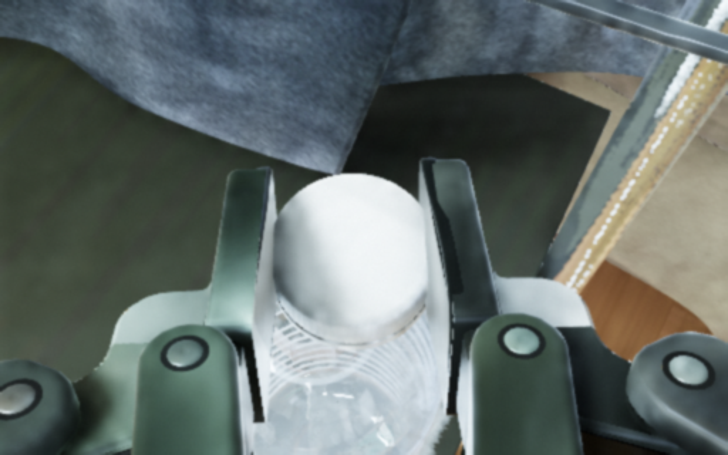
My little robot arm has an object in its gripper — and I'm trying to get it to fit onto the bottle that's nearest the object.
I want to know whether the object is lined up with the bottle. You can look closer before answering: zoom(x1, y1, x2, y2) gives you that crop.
zoom(140, 85, 510, 455)
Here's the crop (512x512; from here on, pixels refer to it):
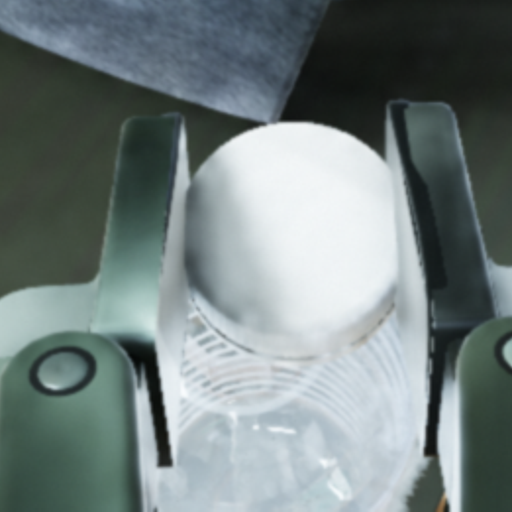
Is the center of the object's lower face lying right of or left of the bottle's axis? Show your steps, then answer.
Bottom at (295, 259), bottle at (237, 293)
Gap along the axis ≈ 21.9 mm
Pushed straight on, it lands at (295, 315)
Its miss has a component of 55.7 px right
Scale that way ≈ 6.86 px/mm
Offset = 55.7 / 6.86 = 8.1 mm
Answer: right
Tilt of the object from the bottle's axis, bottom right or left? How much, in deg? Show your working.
Bottom at (295, 259)
10 mm back along its center line: (293, 227)
If it were straight, that would be at (295, 227)
The difference has a component of 1.6 px left
At about 8.38 px/mm, that's 1.6 / 8.38 = 0.2 mm
Its top leans asin(0.2 / 10) = 1° that way, so its bottom points right
Answer: 1° right
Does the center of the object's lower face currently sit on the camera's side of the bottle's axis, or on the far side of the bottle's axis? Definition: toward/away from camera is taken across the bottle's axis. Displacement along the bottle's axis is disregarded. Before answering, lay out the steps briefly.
Bottom at (295, 259), bottle at (237, 293)
Gap along the axis ≈ 21.9 mm
Pushed straight on, it lands at (295, 315)
Its miss has a component of 25.8 px towards the camera
Scale that way ≈ 6.51 px/mm
Offset = 25.8 / 6.51 = 4.0 mm
Answer: camera's side
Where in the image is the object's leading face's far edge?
(287, 159)
